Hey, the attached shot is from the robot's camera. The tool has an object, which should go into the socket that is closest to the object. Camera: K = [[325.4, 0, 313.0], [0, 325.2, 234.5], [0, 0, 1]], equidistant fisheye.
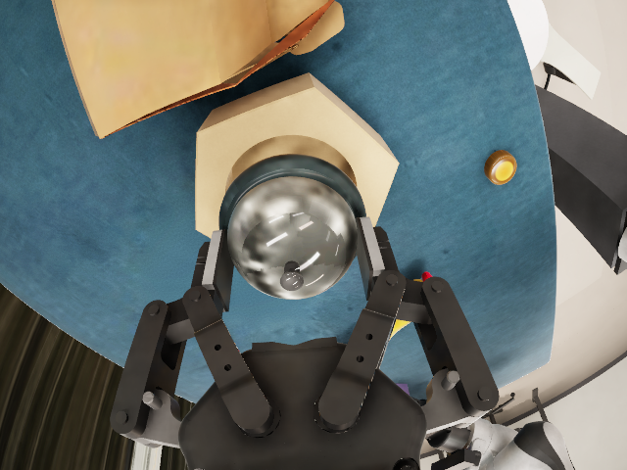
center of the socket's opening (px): [291, 197]
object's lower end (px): [292, 225]
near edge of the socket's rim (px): [289, 134]
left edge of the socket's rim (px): [225, 200]
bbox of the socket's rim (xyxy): [225, 135, 357, 247]
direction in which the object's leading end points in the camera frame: [-0.05, -0.48, 0.88]
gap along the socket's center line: 29.3 mm
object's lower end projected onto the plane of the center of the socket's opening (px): [291, 197]

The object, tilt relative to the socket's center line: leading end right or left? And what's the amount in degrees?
right, 1 deg

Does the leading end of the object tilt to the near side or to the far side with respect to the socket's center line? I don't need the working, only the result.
far side

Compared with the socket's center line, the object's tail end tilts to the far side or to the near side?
near side

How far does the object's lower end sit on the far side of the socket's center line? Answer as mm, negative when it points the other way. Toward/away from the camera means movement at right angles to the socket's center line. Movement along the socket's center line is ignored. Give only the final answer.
0.0
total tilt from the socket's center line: 10 deg
